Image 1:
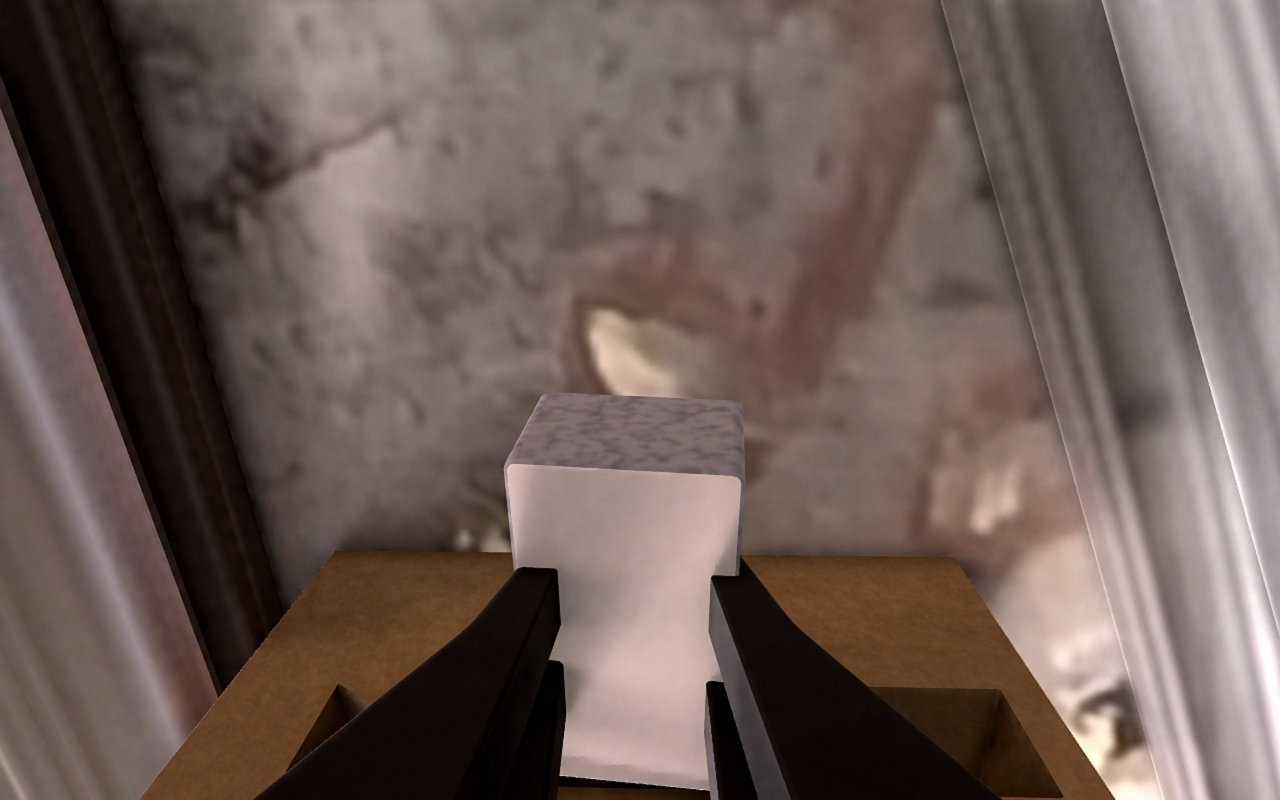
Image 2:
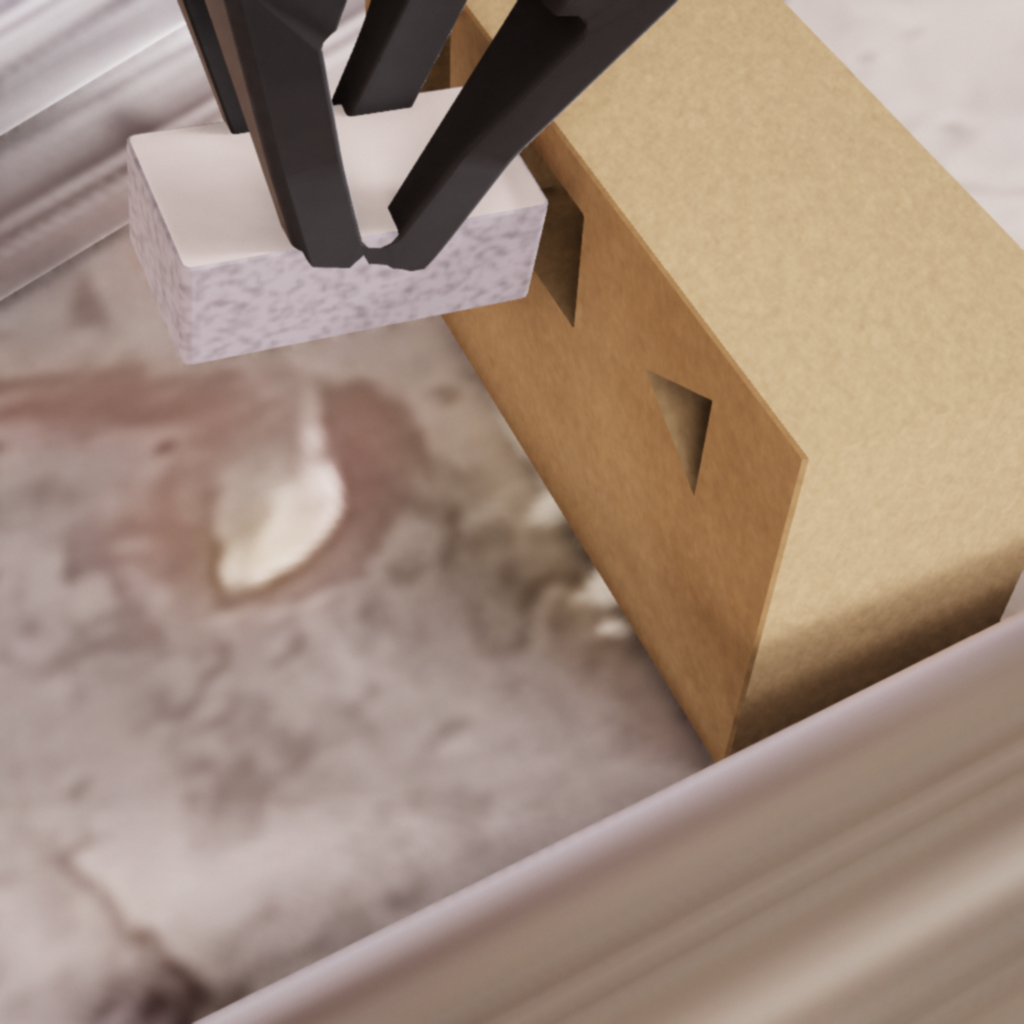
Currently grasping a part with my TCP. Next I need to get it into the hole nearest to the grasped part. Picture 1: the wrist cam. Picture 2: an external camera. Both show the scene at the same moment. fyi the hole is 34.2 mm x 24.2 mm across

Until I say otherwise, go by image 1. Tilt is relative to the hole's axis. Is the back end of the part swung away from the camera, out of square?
No
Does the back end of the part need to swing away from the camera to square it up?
Yes
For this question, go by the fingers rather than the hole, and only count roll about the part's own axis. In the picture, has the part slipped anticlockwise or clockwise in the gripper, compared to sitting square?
clockwise
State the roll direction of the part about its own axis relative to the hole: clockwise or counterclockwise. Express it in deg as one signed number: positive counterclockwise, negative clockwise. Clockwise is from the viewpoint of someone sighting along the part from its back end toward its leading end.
-4
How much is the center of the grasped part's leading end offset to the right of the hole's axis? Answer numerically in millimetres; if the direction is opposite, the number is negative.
+0.2
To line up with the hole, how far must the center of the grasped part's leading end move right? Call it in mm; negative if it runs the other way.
-0.2
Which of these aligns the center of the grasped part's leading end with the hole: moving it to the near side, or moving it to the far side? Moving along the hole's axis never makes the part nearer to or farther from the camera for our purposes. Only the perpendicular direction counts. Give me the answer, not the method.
Far side
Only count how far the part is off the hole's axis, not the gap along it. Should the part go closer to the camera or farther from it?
Farther
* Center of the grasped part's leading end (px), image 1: (635, 730)
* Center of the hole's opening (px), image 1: (634, 731)
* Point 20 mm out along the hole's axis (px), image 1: (632, 638)
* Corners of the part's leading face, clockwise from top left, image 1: (560, 676), (724, 691), (723, 793), (534, 774)
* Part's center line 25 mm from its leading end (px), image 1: (634, 616)
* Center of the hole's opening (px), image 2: (533, 209)
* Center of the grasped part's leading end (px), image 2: (503, 190)
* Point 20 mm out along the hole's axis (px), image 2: (422, 239)
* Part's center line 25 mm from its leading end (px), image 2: (359, 215)
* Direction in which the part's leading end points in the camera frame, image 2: [0.90, -0.23, 0.36]
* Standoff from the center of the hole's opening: 5.5 mm
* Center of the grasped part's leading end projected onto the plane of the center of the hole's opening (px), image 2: (533, 182)
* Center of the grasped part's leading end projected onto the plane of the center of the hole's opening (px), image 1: (635, 755)
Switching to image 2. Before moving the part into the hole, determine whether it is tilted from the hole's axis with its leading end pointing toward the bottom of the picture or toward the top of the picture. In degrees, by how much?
5° down
